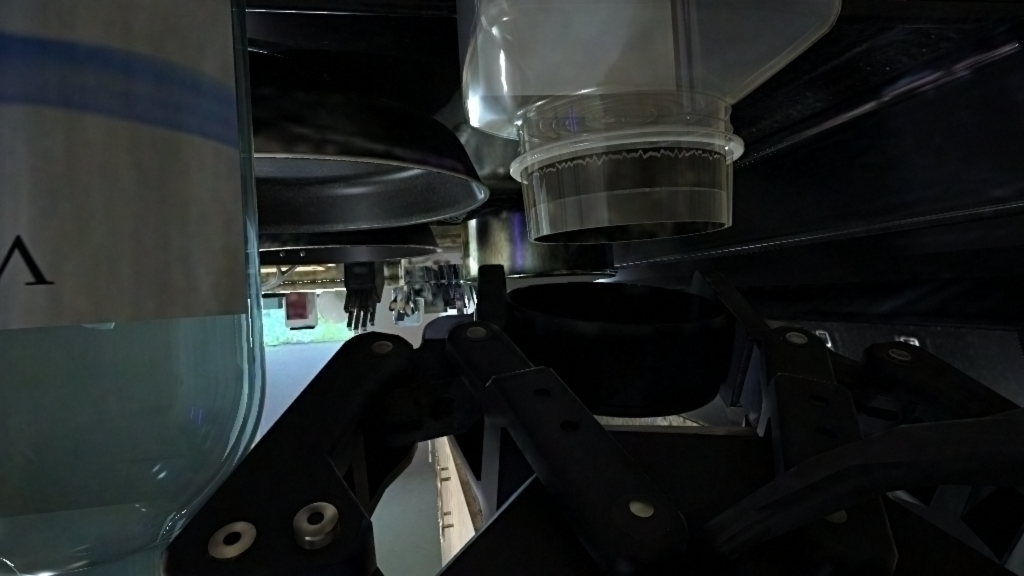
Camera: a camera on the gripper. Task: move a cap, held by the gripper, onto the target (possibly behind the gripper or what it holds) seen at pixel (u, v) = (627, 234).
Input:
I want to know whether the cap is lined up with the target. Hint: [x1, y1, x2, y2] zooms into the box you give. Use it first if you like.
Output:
[390, 110, 840, 560]
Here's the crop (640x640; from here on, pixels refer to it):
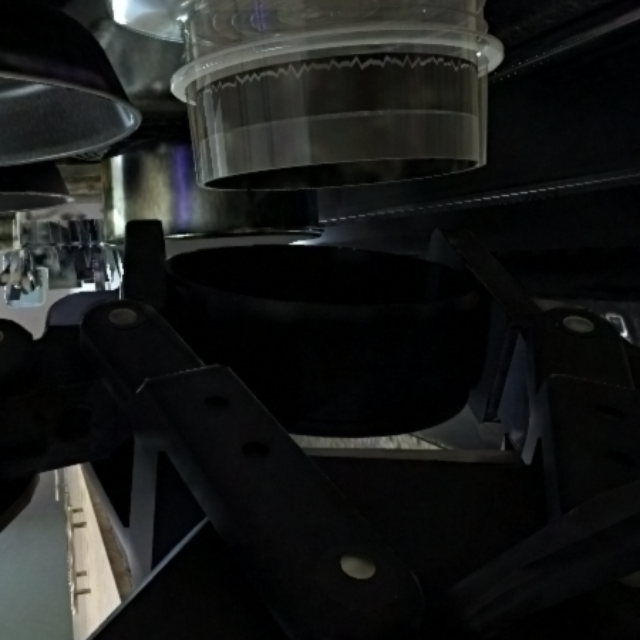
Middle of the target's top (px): (337,176)
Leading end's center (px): (315,269)
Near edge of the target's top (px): (339,161)
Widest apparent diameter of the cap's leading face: 319 px
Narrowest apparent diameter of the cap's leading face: 61 px
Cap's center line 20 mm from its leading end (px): (308,378)
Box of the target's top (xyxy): [197, 156, 486, 190]
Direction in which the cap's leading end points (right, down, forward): [0.03, -0.98, -0.18]
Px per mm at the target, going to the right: 5.9
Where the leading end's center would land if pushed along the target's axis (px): (310,179)
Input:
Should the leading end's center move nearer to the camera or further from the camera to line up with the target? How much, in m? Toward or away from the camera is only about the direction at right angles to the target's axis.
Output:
Can't tell exactly from this view: somewhere between 0.0120 m nearer and 0.0000 m. I'd look again from closer, or from another side.
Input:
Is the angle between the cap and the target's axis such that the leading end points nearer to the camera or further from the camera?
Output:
Nearer
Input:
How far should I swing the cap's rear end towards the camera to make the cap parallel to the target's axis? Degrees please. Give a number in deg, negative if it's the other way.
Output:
+10
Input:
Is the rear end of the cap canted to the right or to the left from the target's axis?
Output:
Left
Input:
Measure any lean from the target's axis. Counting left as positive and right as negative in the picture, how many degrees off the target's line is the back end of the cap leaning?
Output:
7°
